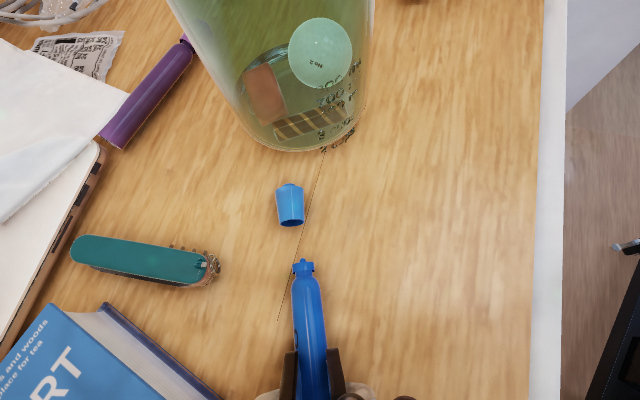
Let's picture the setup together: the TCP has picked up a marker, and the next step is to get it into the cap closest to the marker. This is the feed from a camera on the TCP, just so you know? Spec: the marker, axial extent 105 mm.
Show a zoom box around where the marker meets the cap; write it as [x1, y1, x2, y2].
[210, 170, 360, 320]
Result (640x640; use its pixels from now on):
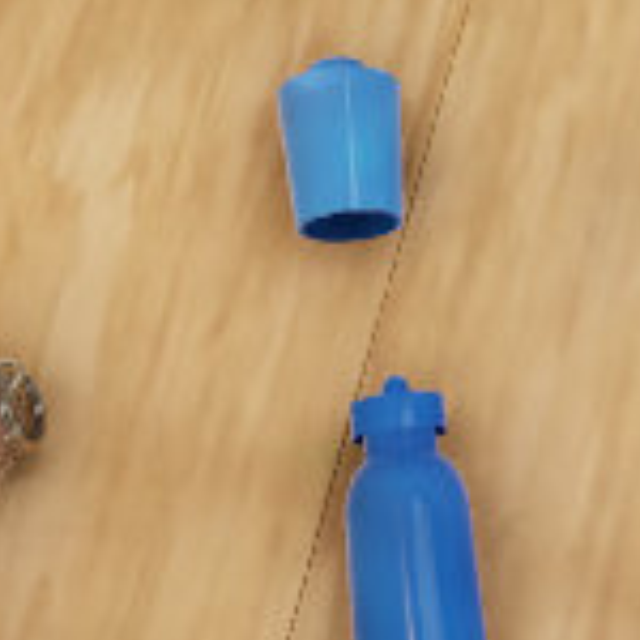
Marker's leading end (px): (394, 375)
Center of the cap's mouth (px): (350, 226)
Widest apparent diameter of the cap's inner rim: 98 px
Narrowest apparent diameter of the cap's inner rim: 29 px
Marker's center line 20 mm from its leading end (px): (409, 524)
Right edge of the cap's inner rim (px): (399, 222)
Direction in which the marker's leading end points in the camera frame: [-0.12, -0.93, 0.36]
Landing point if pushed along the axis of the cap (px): (380, 223)
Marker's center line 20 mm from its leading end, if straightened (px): (408, 525)
